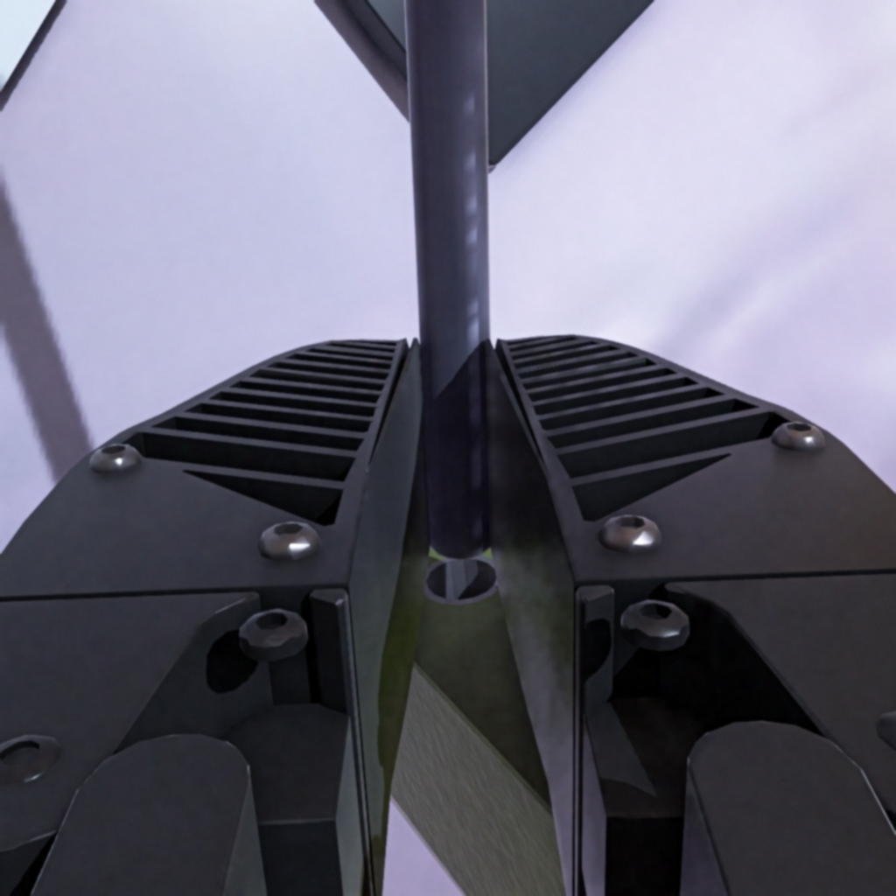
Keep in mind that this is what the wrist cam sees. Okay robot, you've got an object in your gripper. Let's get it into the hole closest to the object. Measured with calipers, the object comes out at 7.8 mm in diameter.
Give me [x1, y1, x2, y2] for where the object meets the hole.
[260, 310, 660, 710]
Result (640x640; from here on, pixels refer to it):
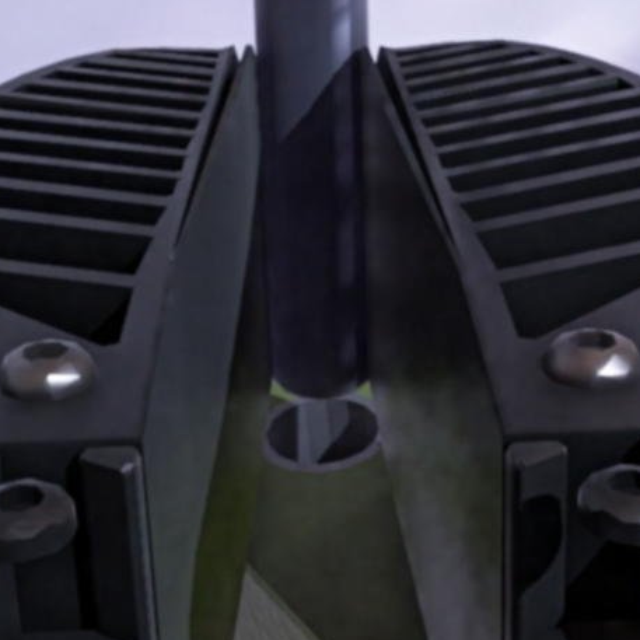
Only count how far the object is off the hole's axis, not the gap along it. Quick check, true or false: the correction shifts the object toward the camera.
False
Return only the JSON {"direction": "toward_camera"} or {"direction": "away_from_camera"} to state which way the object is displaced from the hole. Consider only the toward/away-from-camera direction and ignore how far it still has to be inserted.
{"direction": "toward_camera"}
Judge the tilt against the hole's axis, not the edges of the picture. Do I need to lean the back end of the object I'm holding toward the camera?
Yes.
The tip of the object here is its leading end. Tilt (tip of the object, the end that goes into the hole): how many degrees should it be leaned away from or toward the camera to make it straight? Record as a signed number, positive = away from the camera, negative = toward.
2.8°
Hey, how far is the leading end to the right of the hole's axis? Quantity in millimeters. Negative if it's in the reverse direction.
0.4
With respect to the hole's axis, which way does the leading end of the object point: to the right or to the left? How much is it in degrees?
Left, 4.6°
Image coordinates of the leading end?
(321, 379)
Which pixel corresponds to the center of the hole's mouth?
(323, 430)
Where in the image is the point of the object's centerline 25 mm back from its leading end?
(312, 70)
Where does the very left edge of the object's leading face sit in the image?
(269, 381)
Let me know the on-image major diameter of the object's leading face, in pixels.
102 px
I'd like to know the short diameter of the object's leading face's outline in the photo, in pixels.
51 px
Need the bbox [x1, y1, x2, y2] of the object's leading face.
[270, 354, 372, 405]
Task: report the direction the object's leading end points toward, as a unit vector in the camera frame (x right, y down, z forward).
[0.03, 0.91, 0.41]
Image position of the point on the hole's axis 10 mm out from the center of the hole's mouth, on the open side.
(310, 325)
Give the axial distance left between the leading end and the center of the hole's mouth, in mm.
7.8 mm
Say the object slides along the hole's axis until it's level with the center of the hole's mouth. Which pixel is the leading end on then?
(331, 461)
